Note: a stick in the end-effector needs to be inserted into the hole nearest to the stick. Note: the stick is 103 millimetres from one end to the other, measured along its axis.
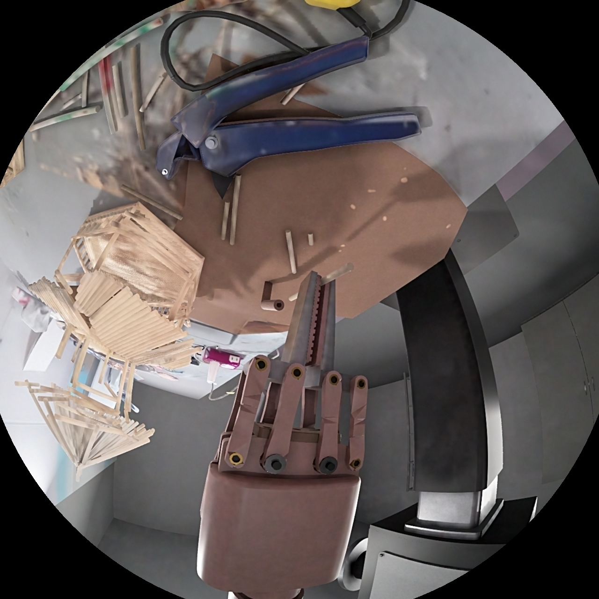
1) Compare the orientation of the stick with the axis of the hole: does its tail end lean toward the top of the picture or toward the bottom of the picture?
up

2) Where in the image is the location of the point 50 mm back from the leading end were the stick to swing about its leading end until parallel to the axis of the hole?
[316, 297]

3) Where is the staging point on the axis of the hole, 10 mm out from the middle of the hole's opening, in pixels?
[282, 305]

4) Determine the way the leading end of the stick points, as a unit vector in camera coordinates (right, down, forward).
[-0.33, 0.16, 0.93]

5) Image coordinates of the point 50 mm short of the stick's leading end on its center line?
[311, 287]

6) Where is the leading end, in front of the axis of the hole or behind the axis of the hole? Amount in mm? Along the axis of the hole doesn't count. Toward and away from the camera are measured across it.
behind, 7.6 mm

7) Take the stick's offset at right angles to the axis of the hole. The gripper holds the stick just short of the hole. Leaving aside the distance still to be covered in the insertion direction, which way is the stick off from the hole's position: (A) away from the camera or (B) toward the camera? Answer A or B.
A

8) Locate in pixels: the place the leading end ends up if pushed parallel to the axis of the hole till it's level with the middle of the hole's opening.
[286, 298]

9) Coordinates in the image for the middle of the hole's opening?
[279, 305]

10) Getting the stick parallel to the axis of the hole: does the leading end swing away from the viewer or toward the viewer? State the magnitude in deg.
toward, 4 deg

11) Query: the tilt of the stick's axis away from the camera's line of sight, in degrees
19 deg

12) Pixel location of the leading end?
[290, 298]
